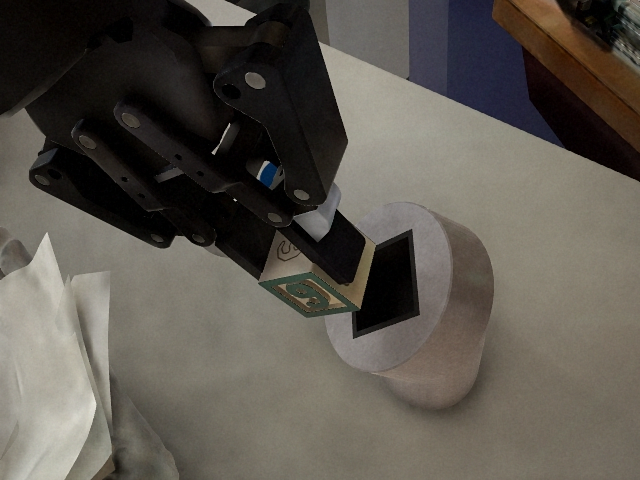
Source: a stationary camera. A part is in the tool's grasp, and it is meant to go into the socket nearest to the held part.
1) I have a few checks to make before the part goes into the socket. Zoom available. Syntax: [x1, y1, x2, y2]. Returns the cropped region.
[280, 190, 470, 380]
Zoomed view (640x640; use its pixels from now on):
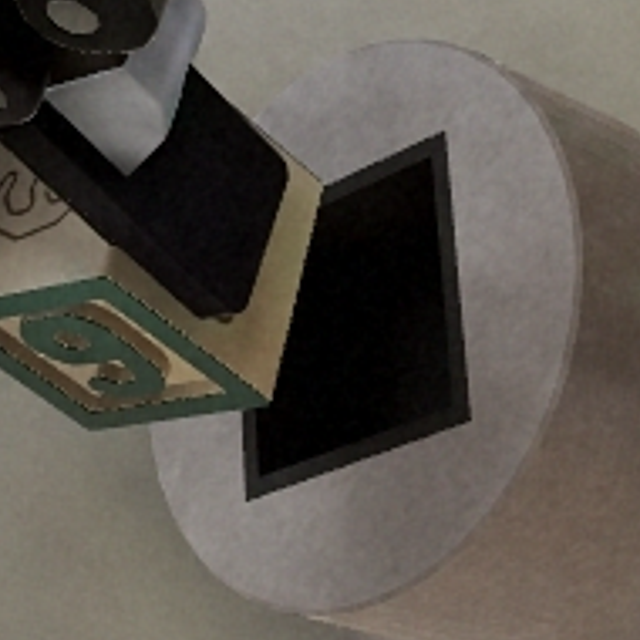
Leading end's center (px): (207, 309)
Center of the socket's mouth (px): (344, 318)
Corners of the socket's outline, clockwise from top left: (247, 240), (431, 155), (453, 406), (258, 477)
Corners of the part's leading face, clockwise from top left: (147, 224), (327, 185), (274, 405), (89, 432)
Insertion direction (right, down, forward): [0.74, 0.28, 0.61]
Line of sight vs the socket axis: 47°
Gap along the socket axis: 21.8 mm
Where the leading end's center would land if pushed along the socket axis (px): (331, 351)

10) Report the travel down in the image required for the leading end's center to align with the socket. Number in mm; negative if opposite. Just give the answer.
-4.5

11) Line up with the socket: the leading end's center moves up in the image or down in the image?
Up

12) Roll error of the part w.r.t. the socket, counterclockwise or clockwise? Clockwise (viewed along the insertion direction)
Clockwise

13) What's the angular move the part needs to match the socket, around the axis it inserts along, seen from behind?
8 degrees counterclockwise

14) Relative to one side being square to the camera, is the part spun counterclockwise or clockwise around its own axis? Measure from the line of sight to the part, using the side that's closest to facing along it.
Counterclockwise

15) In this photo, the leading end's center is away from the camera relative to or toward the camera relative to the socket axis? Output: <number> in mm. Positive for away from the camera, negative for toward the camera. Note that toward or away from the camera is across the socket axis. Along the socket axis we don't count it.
0.3

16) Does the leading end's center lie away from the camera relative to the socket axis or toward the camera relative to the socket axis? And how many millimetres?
0.3 mm away
